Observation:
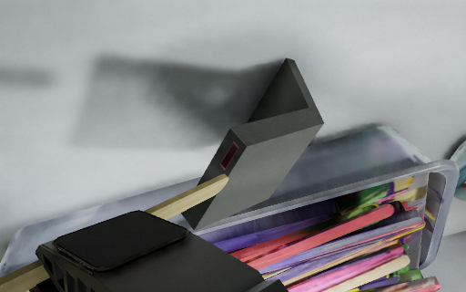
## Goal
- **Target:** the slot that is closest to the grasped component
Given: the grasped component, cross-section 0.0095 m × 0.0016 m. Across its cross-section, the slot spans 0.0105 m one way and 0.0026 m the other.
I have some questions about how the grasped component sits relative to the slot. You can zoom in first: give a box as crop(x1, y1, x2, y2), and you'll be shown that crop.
crop(130, 110, 310, 290)
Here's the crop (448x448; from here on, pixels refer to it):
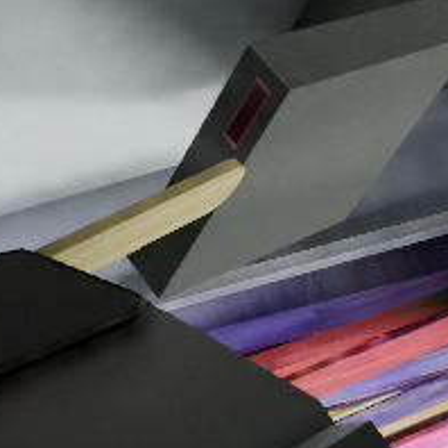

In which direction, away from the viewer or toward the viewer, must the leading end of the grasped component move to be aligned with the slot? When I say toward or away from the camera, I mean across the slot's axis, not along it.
away

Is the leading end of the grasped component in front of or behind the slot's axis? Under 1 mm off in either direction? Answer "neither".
in front

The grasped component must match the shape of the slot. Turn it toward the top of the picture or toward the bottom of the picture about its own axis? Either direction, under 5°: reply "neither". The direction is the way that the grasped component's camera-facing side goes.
neither

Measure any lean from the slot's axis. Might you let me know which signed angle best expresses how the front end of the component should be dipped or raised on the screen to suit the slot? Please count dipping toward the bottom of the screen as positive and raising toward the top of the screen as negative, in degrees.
+4°

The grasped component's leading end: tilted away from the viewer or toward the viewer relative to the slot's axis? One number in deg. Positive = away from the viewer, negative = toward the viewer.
2
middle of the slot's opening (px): [246, 114]
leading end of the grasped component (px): [235, 178]
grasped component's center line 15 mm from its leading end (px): [159, 215]
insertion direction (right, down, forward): [0.68, -0.20, 0.71]
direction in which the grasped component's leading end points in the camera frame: [0.62, -0.26, 0.74]
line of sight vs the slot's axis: 46°
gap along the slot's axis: 8.1 mm
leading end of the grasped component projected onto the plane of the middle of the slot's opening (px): [275, 163]
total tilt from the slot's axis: 5°
